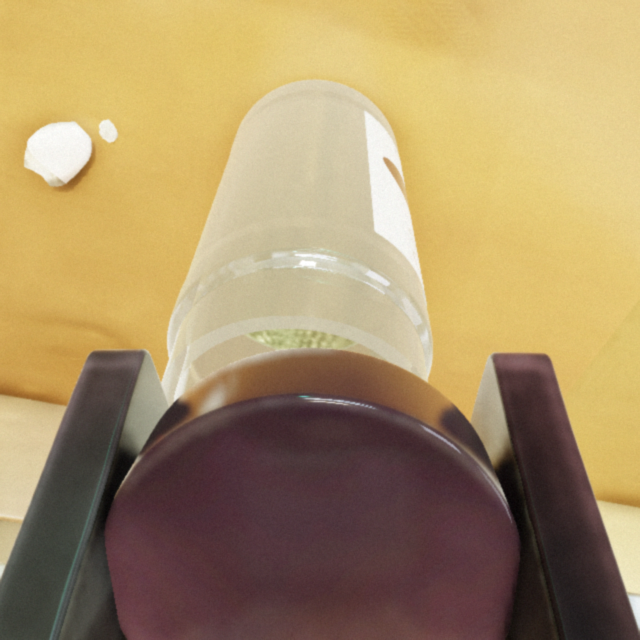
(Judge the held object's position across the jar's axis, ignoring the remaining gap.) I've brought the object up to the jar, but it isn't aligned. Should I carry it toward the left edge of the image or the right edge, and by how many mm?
The left edge, 3.3 mm
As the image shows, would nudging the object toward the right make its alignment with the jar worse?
Yes
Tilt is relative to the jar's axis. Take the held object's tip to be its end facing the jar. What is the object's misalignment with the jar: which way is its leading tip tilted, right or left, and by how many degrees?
Right, 2 degrees
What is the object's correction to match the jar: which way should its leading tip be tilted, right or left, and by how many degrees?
Left, 2 degrees
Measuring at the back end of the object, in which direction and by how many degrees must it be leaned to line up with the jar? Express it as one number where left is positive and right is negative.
-2°
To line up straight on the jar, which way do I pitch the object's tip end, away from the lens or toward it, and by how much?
Toward the lens, 20°
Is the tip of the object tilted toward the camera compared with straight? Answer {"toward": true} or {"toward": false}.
{"toward": false}
